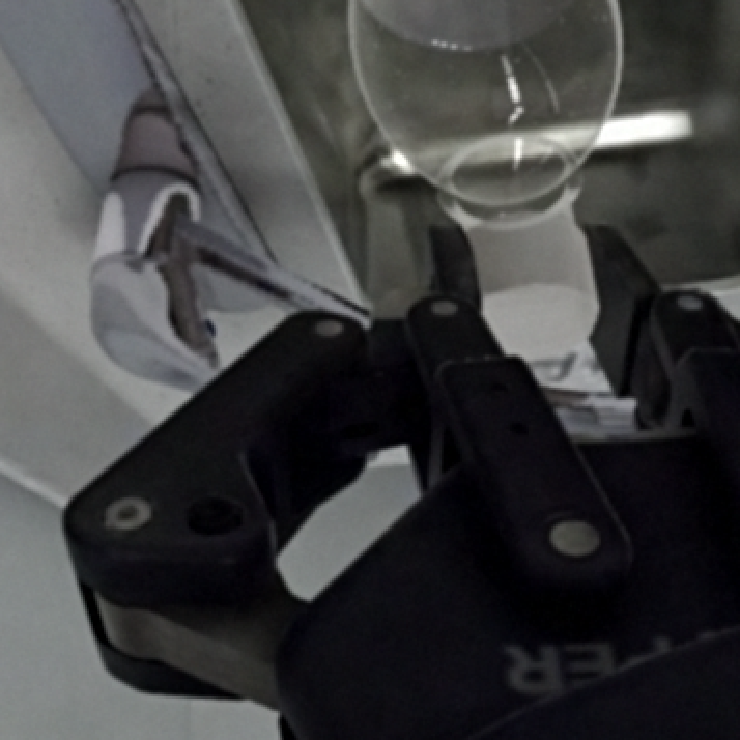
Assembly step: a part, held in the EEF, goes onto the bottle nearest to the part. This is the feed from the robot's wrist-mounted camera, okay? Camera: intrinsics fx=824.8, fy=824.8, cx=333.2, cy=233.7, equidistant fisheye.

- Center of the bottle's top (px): (510, 189)
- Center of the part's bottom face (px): (519, 256)
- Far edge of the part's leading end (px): (524, 293)
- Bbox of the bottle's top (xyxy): [436, 141, 582, 231]
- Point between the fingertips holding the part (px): (517, 262)
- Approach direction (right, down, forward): [0.01, -0.83, 0.56]
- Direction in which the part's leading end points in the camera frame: [0.02, -0.79, 0.62]
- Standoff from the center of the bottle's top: 18 mm
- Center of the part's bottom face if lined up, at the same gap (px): (519, 255)
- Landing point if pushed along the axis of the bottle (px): (509, 189)

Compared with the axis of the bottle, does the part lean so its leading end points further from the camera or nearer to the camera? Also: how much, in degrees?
3.9° further

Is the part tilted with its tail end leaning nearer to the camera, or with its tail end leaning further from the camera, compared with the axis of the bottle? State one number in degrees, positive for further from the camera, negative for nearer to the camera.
-3.9

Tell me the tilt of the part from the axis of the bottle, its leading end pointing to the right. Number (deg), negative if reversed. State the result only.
0.0

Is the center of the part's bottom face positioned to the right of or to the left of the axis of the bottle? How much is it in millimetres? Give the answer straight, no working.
0 mm

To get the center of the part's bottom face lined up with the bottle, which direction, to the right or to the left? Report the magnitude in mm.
0 mm
